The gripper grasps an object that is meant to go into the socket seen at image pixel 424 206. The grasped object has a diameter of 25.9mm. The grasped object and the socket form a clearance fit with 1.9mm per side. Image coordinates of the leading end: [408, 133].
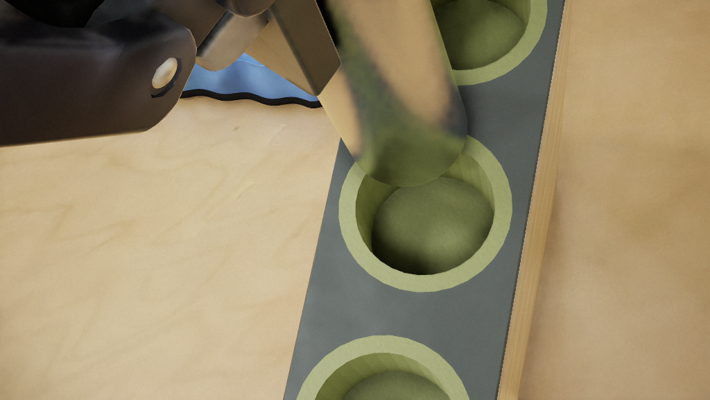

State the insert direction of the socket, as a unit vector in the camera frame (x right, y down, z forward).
[0.15, 0.30, 0.94]
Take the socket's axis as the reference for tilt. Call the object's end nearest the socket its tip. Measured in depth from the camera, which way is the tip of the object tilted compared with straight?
Toward the camera
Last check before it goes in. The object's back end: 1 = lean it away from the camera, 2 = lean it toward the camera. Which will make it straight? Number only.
2
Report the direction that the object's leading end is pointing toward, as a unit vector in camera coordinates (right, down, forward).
[0.22, 0.34, 0.92]
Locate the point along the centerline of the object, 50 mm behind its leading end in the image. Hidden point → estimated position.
[359, 21]
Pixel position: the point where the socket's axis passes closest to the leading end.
[423, 204]
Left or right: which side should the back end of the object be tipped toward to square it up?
Right
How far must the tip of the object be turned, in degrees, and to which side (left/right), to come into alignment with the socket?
2.9 degrees, left
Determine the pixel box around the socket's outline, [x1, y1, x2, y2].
[355, 141, 494, 275]
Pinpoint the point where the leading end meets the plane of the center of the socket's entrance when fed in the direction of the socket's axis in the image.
[409, 135]
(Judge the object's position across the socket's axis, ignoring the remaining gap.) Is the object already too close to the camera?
No
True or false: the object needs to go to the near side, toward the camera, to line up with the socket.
True
